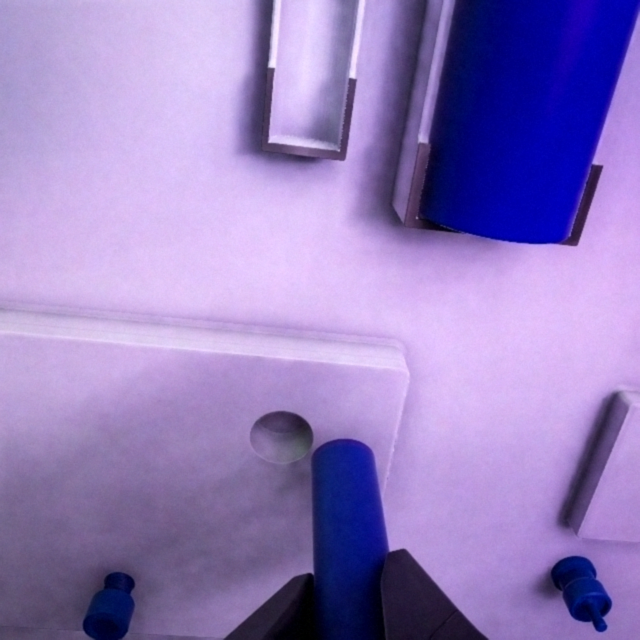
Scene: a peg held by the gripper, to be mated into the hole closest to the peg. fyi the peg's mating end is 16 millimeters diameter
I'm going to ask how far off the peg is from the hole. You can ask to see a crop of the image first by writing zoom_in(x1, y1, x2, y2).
zoom_in(150, 260, 530, 640)
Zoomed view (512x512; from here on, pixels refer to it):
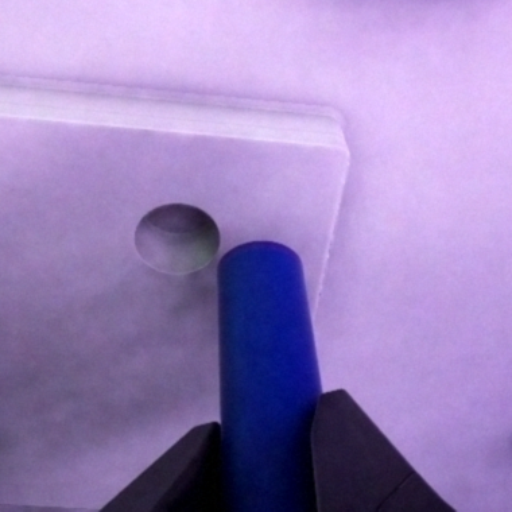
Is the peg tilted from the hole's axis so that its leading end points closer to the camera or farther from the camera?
closer
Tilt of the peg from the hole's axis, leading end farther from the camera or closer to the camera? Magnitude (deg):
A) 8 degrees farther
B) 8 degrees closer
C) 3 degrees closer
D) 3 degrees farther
B
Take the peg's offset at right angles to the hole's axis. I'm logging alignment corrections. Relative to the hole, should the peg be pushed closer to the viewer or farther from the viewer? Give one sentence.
It should be pushed farther from the viewer.
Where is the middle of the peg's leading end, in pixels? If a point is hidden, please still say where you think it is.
(259, 270)
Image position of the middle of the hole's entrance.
(177, 240)
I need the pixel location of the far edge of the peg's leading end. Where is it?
(259, 300)
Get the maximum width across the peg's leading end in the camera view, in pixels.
87
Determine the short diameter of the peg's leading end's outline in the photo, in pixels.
61
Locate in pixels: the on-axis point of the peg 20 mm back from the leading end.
(267, 363)
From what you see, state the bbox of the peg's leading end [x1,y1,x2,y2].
[216, 238, 303, 300]
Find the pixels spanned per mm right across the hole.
5.0
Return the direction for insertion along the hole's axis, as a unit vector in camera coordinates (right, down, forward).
[-0.03, -0.42, 0.91]
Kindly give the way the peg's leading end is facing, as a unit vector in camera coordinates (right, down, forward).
[-0.03, -0.54, 0.84]
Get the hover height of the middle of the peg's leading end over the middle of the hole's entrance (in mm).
12.6
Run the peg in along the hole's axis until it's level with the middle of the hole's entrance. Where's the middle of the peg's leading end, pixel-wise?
(255, 229)
